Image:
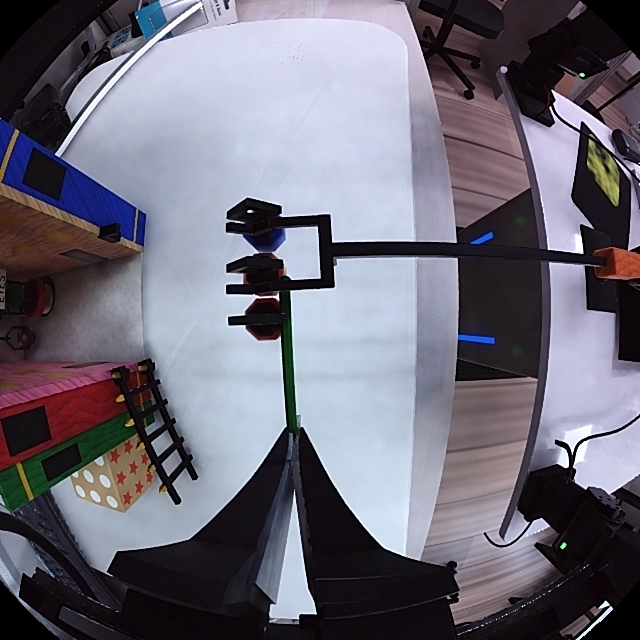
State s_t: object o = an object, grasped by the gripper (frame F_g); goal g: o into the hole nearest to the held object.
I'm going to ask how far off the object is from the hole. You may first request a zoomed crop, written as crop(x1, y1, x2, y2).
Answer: crop(200, 210, 330, 340)
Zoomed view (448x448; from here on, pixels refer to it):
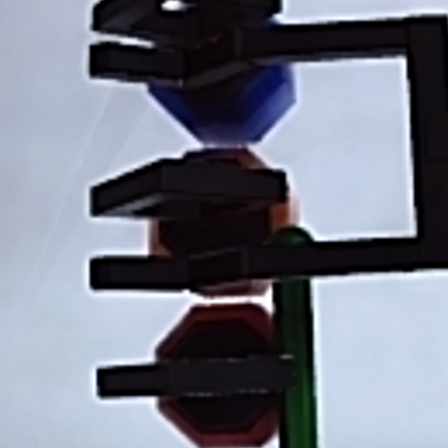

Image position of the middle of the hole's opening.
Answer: (187, 208)

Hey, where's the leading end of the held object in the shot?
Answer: (290, 225)

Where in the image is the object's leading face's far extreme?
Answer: (289, 227)

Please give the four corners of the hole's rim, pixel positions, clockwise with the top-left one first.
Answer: (125, 213), (173, 198), (250, 204), (200, 218)

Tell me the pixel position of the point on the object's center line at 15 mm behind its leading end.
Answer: (295, 370)

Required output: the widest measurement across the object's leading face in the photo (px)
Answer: 47

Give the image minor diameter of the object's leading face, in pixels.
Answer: 4

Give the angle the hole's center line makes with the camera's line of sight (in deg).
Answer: 80

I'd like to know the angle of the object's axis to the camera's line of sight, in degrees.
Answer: 85

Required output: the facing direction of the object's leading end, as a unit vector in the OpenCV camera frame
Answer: [-0.03, -1.00, -0.08]

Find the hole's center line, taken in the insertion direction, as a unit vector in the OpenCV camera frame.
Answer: [-0.05, -1.00, -0.02]

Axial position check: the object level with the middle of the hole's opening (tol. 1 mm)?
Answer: yes

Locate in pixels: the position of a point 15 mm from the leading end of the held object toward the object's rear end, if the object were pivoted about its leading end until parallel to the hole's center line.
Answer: (297, 370)

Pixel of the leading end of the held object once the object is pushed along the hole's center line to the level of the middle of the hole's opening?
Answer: (290, 219)

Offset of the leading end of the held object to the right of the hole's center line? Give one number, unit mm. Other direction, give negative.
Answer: 10.0

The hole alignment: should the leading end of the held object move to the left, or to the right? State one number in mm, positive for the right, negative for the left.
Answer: -10.0

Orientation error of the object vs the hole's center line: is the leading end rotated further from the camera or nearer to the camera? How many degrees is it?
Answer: 4 deg nearer

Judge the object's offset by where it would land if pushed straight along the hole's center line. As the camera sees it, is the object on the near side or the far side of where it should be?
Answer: the far side

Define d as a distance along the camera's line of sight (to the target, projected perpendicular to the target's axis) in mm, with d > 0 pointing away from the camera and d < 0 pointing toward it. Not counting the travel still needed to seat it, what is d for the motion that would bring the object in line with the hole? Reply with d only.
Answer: -9.1
